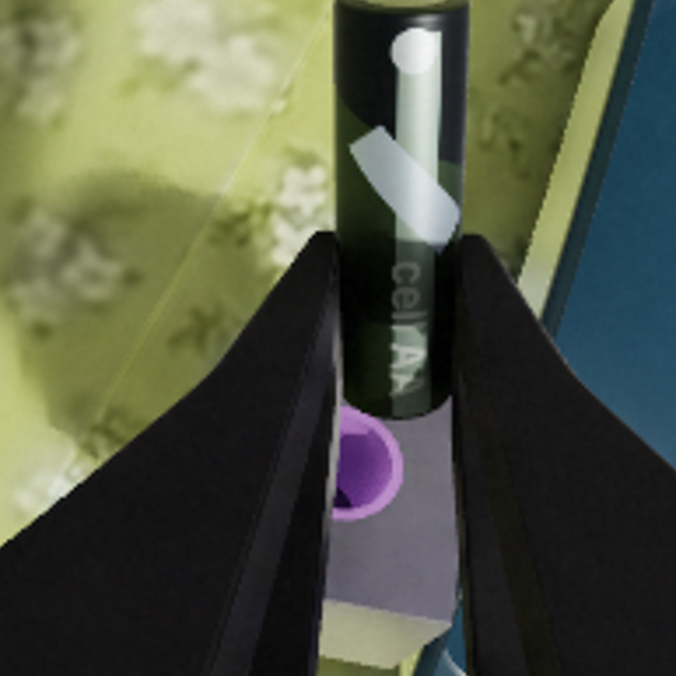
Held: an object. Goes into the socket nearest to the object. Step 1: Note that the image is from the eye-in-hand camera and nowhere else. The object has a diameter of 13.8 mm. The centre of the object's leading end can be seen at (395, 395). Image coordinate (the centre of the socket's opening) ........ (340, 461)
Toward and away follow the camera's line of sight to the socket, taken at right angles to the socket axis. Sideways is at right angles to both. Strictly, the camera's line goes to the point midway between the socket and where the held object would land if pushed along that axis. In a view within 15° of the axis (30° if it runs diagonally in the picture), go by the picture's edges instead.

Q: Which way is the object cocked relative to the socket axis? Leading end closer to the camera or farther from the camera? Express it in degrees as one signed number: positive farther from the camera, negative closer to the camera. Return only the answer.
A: -18
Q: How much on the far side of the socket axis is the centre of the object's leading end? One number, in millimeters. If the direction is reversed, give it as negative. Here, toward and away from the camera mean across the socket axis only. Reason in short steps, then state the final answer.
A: Leading end at (395, 395), socket at (340, 461)
Gap along the axis ≈ 36.1 mm
Pushed straight in, it lands at (337, 494)
Its miss has a component of 29.9 px closer to the camera
Scale that way ≈ 5.78 px/mm
Offset = 29.9 / 5.78 = 5.2 mm
Final answer: -5.2
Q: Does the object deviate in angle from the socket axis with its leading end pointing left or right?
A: Right
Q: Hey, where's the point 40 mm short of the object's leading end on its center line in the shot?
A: (400, 90)
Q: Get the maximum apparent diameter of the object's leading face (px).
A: 105 px
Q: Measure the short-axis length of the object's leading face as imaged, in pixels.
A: 63 px
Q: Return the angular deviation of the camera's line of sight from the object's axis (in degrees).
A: 51°
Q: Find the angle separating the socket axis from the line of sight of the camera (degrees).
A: 25°
